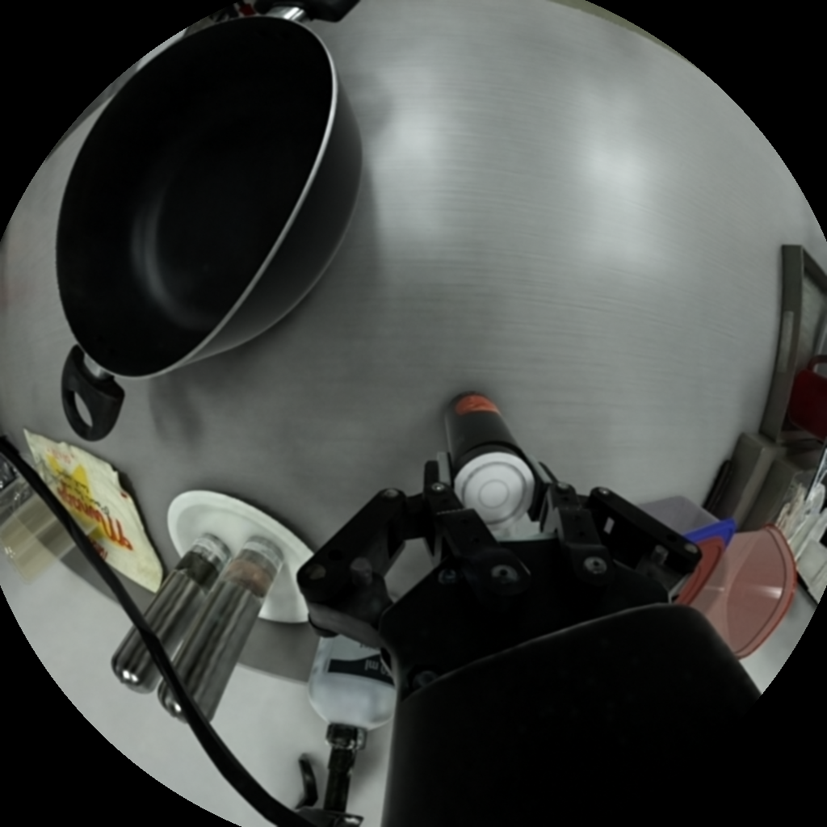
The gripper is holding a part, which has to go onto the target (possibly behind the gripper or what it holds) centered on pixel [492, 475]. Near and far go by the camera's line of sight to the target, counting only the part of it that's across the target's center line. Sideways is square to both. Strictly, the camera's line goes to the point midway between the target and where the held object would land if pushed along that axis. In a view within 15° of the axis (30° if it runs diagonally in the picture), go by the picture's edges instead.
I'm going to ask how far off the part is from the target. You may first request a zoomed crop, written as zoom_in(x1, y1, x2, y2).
zoom_in(400, 400, 580, 580)
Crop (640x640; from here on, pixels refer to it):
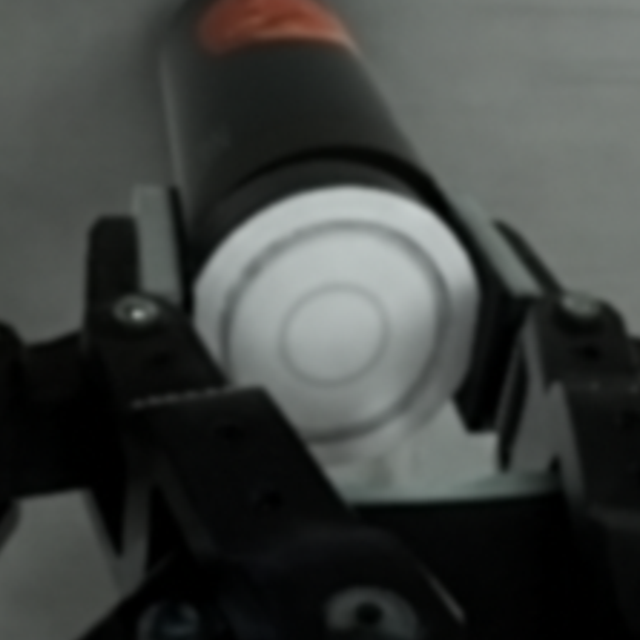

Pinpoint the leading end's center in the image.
(315, 299)

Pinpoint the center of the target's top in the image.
(327, 269)

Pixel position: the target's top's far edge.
(360, 370)

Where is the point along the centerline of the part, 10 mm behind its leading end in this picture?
(330, 327)

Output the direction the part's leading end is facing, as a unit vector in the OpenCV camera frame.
[0.03, -0.17, 0.99]

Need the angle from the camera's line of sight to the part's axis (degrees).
25.6

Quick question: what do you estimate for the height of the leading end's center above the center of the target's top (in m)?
0.0066

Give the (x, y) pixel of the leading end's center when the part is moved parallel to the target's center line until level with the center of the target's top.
(308, 274)

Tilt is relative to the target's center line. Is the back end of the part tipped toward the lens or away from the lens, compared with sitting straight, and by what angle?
Toward the lens, 9.9°

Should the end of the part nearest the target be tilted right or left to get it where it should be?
right

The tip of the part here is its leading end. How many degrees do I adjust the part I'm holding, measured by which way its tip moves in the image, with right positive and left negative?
4.3°
